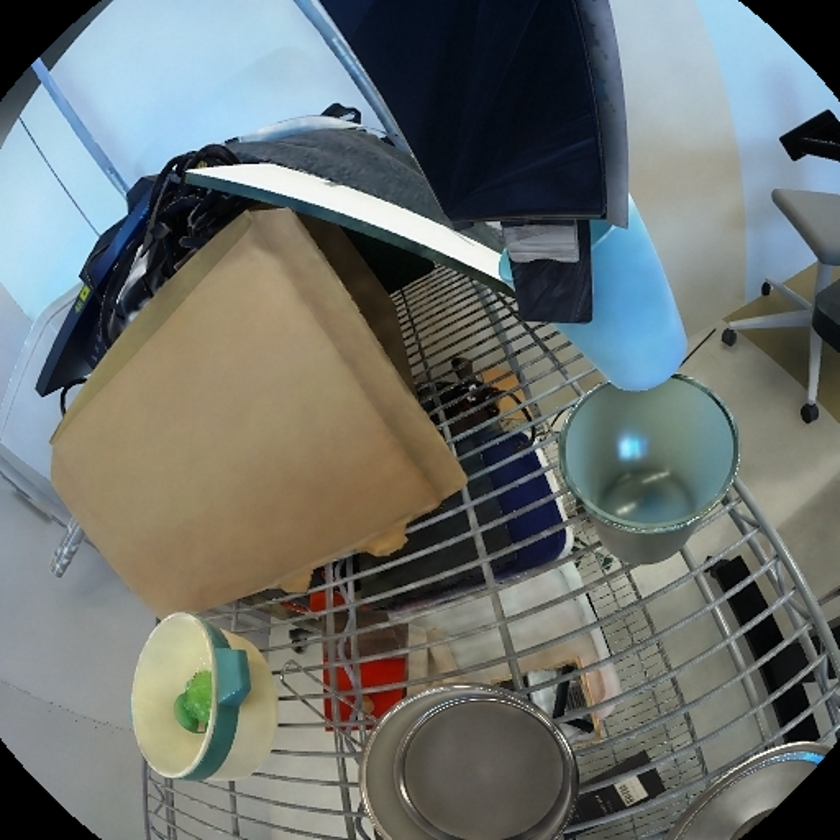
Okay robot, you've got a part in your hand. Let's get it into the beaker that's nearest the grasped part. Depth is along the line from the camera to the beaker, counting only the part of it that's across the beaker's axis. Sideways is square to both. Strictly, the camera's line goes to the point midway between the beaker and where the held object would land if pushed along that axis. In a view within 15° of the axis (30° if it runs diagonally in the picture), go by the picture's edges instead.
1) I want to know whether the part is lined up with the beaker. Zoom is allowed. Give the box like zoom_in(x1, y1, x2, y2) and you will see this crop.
zoom_in(380, 190, 840, 650)
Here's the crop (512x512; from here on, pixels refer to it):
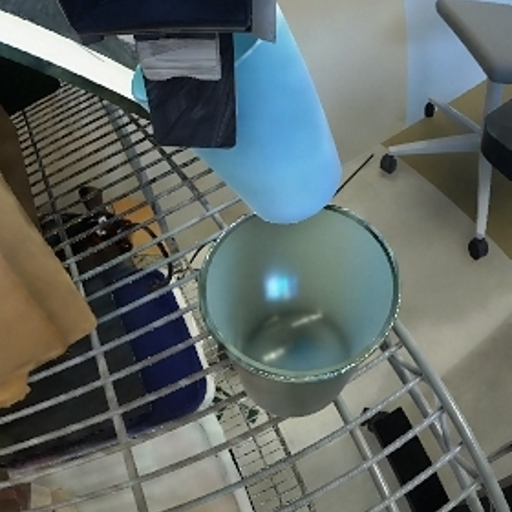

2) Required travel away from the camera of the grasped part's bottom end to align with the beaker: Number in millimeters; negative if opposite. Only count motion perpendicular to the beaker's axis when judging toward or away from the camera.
-36

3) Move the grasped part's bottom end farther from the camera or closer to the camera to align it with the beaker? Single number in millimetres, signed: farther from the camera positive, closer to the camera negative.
-36
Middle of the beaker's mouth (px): (299, 276)
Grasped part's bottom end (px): (294, 182)
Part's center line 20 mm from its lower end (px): (274, 145)
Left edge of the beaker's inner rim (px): (201, 275)
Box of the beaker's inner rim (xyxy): [201, 202, 397, 375]
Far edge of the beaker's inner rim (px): (298, 201)
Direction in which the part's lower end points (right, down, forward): [0.72, 0.52, 0.46]
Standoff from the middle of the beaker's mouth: 11 mm
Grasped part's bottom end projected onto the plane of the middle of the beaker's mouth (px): (296, 202)
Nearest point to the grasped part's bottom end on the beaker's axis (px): (300, 256)
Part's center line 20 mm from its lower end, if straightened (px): (290, 138)
